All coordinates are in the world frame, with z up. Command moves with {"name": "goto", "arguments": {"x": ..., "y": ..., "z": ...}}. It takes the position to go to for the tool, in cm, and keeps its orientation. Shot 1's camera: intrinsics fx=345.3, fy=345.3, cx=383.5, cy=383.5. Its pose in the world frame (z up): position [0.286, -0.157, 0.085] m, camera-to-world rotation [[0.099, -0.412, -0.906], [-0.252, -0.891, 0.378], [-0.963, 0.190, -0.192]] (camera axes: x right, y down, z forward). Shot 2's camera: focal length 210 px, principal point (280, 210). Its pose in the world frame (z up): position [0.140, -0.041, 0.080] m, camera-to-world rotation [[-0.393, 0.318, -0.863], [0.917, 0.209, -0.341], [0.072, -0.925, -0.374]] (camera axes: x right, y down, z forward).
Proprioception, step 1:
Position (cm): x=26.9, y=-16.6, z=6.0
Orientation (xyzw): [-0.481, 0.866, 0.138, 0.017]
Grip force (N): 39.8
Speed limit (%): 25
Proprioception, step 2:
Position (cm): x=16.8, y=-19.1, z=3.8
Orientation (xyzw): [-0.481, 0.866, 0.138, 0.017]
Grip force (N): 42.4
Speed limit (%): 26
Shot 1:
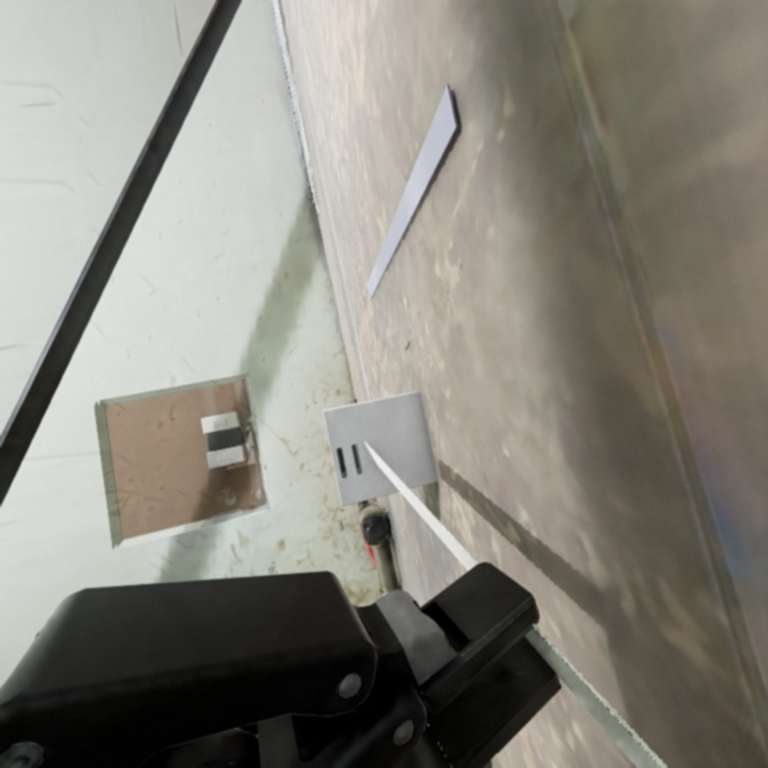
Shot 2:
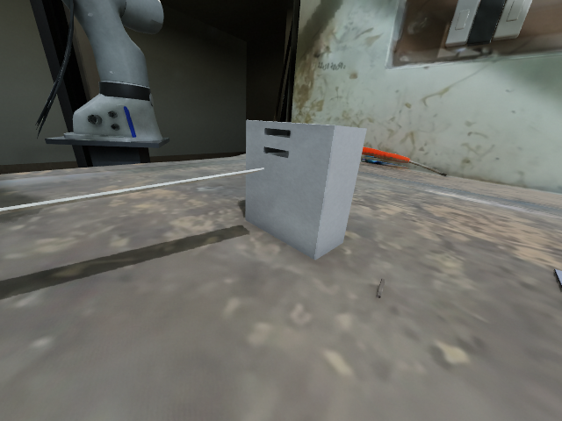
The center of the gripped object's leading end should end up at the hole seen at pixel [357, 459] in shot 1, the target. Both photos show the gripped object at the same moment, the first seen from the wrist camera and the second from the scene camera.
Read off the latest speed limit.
26%
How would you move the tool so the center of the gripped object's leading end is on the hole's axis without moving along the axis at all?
{"name": "goto", "arguments": {"x": 16.6, "y": -19.7, "z": 4.8}}
